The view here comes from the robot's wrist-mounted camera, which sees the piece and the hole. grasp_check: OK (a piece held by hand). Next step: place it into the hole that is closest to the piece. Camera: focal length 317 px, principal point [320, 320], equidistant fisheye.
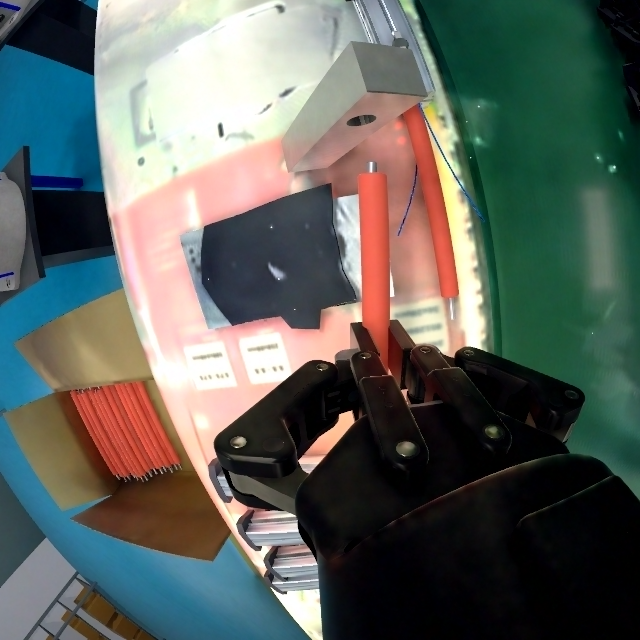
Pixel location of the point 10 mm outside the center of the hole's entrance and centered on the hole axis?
[366, 138]

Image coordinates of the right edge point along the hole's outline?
[376, 117]

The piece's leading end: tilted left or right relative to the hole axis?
right

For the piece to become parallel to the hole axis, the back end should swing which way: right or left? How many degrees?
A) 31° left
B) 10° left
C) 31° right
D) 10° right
D

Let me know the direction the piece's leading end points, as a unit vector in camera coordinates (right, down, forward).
[-0.05, -0.96, -0.28]

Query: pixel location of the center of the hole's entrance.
[361, 120]

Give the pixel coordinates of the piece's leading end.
[371, 162]

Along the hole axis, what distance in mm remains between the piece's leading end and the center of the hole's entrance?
21.7 mm

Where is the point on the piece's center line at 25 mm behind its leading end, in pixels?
[373, 210]

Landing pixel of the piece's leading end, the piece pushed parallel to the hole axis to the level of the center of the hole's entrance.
[361, 123]

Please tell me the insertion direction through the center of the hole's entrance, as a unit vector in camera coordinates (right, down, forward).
[-0.21, -0.95, -0.24]

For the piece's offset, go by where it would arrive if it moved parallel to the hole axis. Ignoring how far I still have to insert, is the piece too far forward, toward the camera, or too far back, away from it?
It's too far back.

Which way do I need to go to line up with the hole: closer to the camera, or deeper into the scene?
Closer to the camera.
